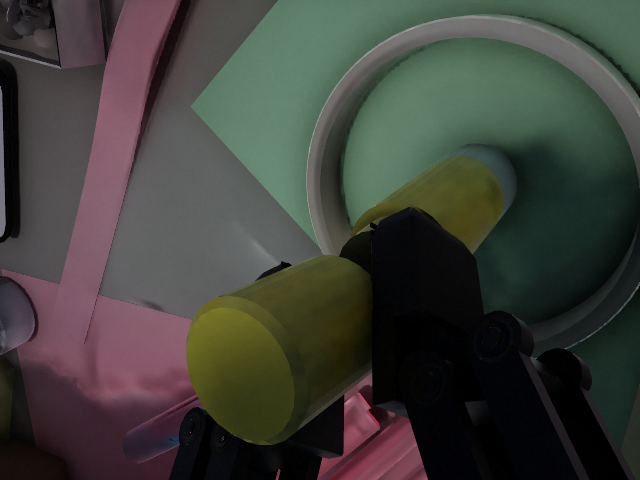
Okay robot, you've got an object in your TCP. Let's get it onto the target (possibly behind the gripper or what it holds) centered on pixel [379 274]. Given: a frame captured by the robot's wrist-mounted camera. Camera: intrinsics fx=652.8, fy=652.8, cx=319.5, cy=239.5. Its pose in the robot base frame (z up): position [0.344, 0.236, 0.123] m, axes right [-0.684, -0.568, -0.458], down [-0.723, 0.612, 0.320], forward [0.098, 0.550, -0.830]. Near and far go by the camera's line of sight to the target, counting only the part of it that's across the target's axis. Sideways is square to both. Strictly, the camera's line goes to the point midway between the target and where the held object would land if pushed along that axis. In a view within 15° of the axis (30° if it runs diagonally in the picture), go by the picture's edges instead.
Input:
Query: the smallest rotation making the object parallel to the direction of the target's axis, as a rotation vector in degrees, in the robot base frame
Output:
[0, -8, 0]
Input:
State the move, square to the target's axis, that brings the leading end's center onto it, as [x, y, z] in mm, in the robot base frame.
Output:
[0.1, -3.3, 0.0]
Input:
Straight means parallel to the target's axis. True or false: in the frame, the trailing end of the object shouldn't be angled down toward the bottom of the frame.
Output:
False
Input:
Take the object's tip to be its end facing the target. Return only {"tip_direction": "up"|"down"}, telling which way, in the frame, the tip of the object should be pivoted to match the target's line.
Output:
{"tip_direction": "up"}
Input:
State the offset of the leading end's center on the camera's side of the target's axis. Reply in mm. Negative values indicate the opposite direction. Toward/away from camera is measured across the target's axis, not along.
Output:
-3.3
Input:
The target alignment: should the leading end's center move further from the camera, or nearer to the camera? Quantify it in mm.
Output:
3.3 mm nearer
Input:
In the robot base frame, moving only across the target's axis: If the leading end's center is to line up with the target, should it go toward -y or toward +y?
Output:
-y
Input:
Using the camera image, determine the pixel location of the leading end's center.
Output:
(335, 317)
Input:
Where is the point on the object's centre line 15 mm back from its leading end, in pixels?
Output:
(278, 350)
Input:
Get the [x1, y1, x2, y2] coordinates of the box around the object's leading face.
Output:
[283, 255, 392, 378]
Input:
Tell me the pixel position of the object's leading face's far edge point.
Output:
(299, 351)
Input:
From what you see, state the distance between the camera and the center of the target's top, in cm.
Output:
11.4 cm
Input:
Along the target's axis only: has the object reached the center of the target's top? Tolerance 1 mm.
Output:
No
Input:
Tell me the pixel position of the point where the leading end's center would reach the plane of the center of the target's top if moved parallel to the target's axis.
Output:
(368, 286)
